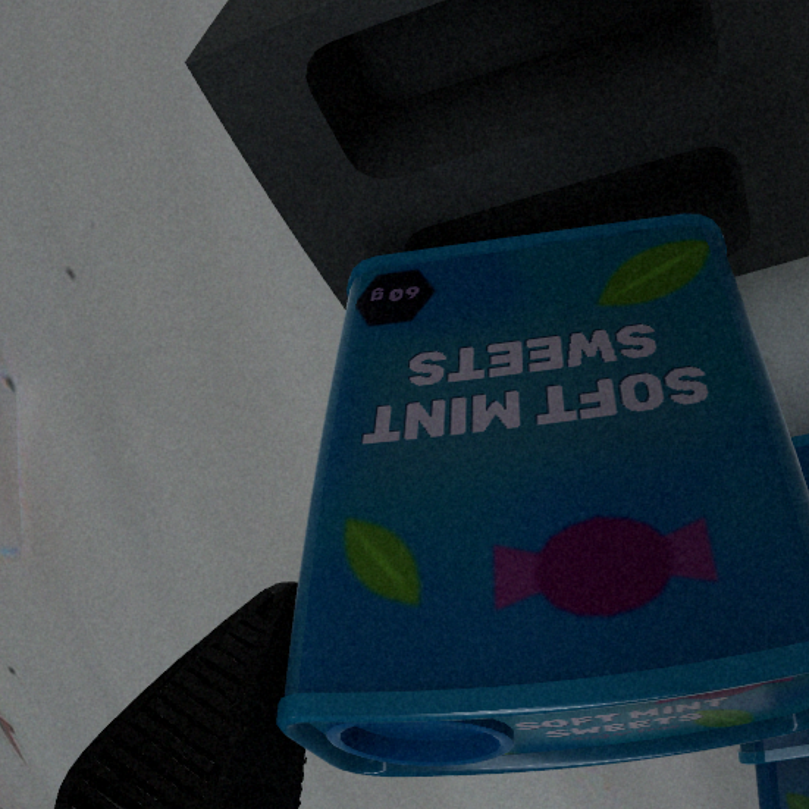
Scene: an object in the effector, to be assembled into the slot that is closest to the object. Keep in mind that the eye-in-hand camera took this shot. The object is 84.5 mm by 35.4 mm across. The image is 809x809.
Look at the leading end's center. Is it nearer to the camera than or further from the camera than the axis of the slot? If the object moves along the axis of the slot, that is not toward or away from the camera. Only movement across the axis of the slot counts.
Nearer
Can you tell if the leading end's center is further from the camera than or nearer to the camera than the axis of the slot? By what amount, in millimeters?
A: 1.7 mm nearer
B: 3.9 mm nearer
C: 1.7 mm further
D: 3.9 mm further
B
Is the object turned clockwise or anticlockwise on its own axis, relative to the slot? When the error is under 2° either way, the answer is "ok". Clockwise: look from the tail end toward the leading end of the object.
Clockwise
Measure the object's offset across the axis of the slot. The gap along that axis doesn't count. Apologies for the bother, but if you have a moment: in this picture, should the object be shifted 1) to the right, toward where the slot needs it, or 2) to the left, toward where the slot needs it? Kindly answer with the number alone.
1
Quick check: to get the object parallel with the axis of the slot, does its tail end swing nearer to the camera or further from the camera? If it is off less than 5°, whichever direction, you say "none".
none
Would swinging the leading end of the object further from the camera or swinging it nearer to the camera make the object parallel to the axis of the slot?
Nearer
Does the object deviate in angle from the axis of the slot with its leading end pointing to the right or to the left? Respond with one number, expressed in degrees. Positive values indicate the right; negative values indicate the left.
1
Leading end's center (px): (539, 296)
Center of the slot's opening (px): (580, 243)
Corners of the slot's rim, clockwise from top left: (392, 237), (735, 138), (754, 249), (449, 332)
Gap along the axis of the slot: 20.7 mm
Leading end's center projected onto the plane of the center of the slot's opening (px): (534, 237)
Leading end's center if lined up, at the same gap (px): (589, 302)
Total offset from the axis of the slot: 11.9 mm
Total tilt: 4°
